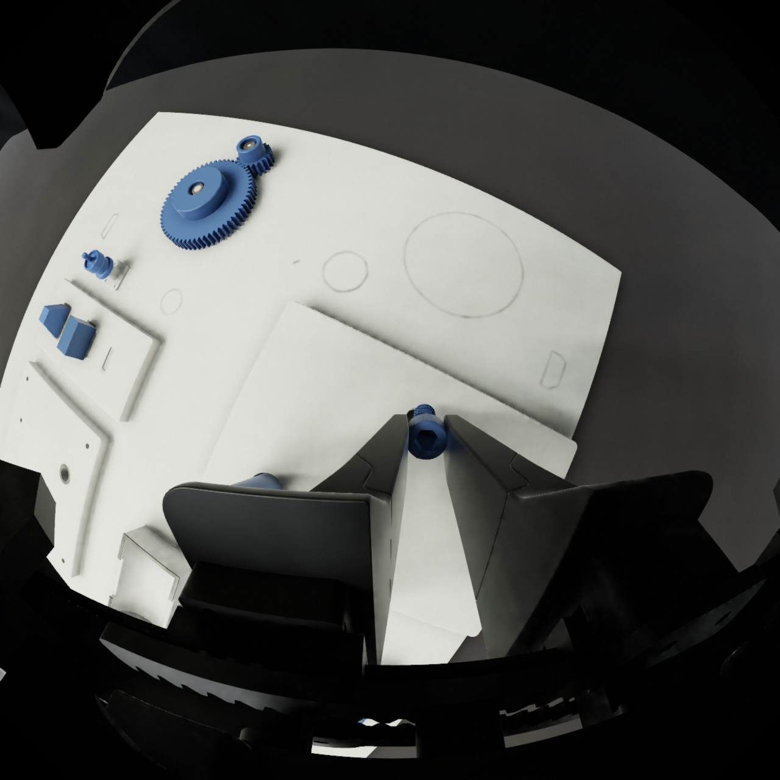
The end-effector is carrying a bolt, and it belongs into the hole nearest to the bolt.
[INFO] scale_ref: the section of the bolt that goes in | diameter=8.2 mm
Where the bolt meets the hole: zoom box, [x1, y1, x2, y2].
[380, 360, 480, 460]
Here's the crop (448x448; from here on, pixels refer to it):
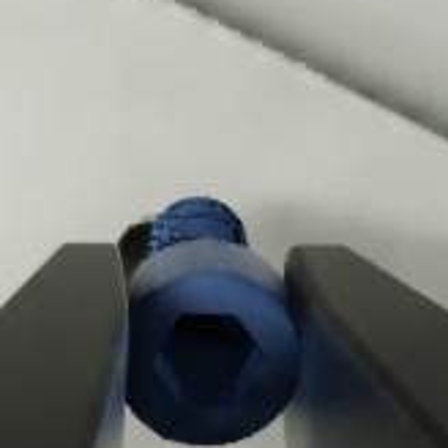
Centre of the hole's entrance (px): (163, 261)
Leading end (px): (197, 241)
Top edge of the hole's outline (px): (163, 213)
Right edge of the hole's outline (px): (212, 261)
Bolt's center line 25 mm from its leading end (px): (207, 345)
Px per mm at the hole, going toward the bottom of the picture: 10.7
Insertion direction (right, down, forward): [-0.01, 0.11, 0.99]
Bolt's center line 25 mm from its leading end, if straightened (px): (237, 225)
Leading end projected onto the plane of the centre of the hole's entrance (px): (179, 248)
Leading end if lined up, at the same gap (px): (179, 256)

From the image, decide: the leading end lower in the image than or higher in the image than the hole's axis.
Higher

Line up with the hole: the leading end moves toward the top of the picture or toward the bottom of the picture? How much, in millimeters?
Down, 1 mm

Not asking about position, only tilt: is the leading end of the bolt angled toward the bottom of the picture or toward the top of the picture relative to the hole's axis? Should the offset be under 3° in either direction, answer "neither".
Up

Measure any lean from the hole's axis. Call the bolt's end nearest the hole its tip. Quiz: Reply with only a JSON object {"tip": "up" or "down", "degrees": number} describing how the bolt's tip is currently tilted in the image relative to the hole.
{"tip": "up", "degrees": 19}
